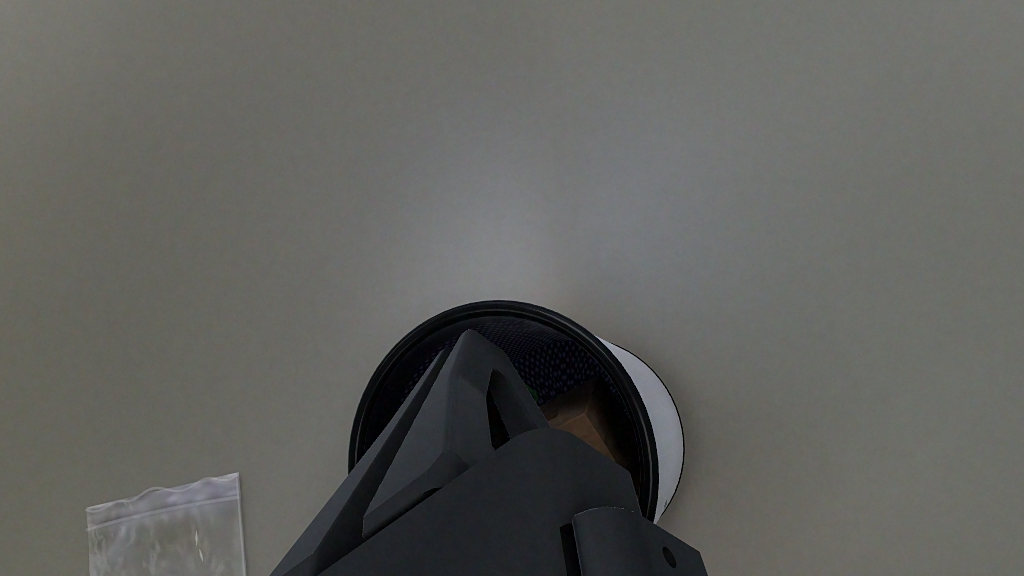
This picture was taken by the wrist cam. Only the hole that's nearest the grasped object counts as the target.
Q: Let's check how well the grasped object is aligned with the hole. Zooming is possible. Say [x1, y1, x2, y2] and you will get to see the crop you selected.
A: [500, 360, 600, 460]
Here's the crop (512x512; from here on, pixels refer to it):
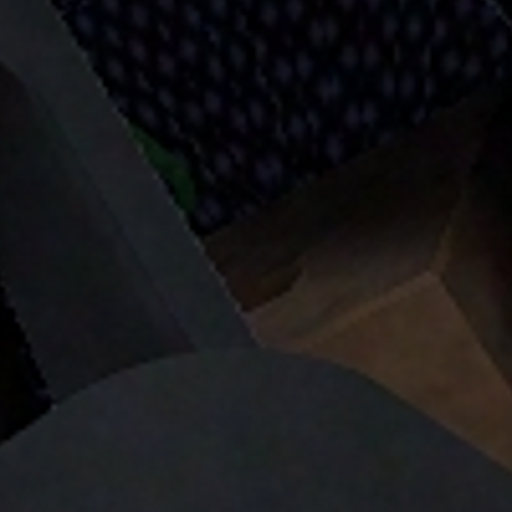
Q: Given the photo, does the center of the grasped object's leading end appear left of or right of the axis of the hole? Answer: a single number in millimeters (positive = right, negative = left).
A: 0.5
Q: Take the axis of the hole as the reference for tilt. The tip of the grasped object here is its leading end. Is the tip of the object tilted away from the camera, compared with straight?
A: Yes
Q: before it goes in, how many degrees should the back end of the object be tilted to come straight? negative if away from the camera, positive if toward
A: -17.9°
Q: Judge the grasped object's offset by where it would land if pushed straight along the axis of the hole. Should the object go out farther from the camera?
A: Yes
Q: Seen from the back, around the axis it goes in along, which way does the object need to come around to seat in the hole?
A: Counterclockwise
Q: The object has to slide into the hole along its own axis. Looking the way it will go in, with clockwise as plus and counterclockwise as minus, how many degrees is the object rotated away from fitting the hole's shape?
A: +11.0°
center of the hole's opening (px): (220, 313)
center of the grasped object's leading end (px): (175, 226)
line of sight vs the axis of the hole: 76.4°
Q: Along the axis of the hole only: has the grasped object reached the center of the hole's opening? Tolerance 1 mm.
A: no
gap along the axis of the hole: 6.5 mm
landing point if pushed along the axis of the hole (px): (237, 322)
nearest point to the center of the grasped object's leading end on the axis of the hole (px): (160, 219)
